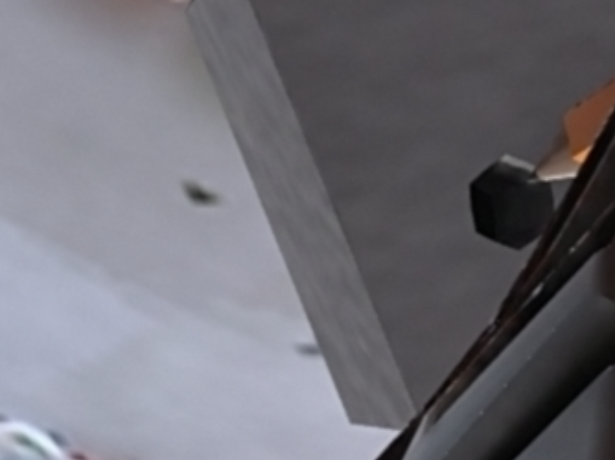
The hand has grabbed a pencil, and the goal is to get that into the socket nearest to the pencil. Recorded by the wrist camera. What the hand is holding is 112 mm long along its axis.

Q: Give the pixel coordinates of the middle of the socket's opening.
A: (512, 202)
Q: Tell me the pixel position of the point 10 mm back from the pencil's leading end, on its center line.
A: (569, 154)
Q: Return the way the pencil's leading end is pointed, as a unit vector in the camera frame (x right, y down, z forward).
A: [-0.39, 0.31, 0.87]
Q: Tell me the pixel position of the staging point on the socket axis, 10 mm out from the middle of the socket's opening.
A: (538, 194)
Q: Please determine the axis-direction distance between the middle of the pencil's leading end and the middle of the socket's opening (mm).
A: 15.1 mm
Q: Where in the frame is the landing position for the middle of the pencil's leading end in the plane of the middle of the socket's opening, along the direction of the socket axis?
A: (489, 193)
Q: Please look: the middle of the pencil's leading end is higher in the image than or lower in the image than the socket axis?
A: Higher
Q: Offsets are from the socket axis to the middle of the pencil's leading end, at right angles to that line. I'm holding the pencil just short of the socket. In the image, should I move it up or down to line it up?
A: down
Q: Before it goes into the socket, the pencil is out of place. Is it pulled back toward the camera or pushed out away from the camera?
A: Pulled back
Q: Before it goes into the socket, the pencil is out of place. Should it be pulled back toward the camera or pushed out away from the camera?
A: Pushed out
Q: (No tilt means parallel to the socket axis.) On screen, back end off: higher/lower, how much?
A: Higher, 6°
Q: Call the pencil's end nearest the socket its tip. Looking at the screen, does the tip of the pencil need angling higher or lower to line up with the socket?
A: Higher
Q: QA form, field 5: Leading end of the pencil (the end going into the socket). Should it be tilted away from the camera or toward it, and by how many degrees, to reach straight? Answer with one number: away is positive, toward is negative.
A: 10°
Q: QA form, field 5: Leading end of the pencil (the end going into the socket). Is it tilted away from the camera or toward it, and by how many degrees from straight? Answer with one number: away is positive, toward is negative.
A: -10°
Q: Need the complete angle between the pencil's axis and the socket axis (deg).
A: 12 degrees
